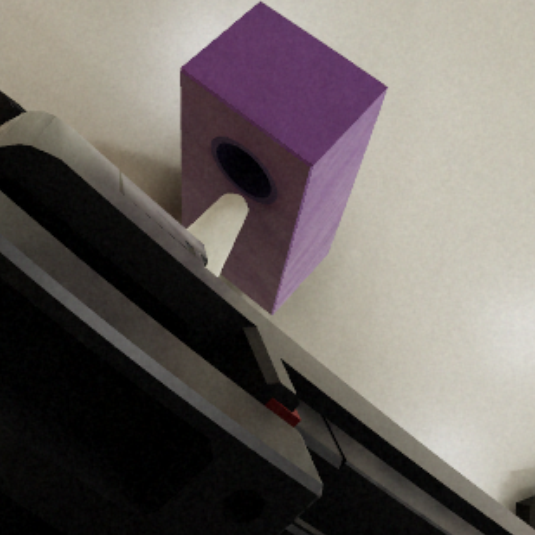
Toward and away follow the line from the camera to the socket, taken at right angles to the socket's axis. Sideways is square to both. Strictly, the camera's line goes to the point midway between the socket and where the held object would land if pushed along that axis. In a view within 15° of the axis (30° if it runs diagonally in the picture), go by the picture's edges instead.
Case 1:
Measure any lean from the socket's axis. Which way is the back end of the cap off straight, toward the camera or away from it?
Toward the camera, by 17°.
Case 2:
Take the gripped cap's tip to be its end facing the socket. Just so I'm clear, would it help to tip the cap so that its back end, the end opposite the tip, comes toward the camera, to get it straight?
No
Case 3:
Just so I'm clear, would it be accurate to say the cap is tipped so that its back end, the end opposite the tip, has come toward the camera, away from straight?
Yes
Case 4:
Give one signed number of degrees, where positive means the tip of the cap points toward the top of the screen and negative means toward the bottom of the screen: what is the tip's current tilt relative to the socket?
7
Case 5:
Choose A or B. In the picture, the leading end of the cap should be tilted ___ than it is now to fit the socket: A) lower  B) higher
A
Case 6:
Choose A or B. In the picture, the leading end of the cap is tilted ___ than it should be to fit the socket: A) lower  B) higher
B
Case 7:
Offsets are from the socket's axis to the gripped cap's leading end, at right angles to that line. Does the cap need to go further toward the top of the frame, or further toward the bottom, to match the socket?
Further toward the top
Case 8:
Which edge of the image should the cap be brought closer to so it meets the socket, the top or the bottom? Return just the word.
top
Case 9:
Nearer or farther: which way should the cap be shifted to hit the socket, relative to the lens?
Nearer
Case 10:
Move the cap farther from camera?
No
